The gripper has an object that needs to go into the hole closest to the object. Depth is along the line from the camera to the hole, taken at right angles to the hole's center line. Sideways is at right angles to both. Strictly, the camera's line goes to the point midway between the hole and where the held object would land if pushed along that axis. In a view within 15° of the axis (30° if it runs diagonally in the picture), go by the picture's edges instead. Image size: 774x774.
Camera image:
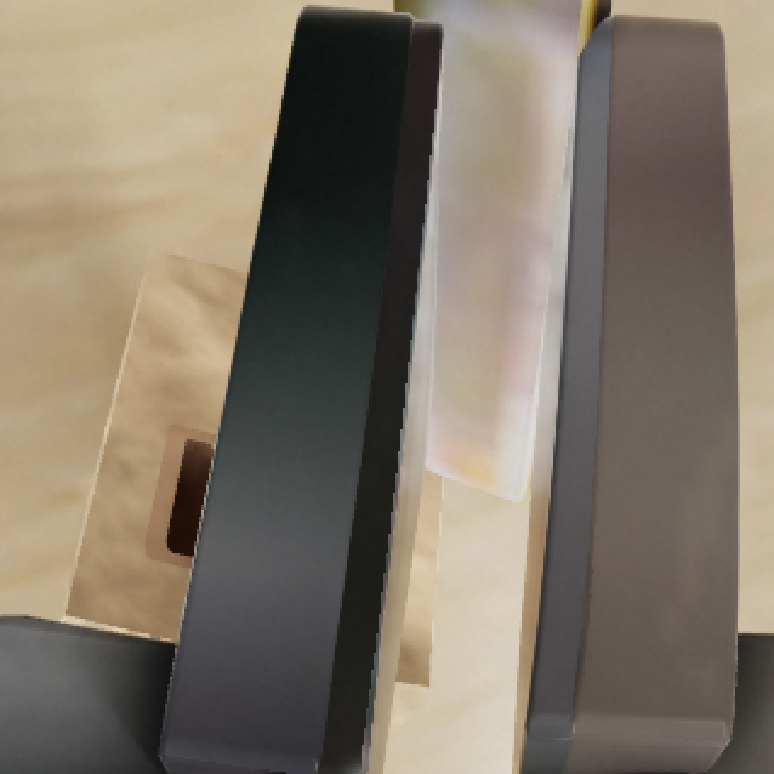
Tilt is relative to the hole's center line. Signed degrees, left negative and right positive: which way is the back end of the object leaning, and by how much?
-13.8°

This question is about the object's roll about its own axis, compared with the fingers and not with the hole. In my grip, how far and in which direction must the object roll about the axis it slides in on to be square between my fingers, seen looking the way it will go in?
22.5° counterclockwise

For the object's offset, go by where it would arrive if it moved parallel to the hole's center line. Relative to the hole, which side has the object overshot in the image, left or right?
Right

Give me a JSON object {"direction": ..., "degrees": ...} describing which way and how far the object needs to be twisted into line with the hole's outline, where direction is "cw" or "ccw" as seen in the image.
{"direction": "ccw", "degrees": 23.3}
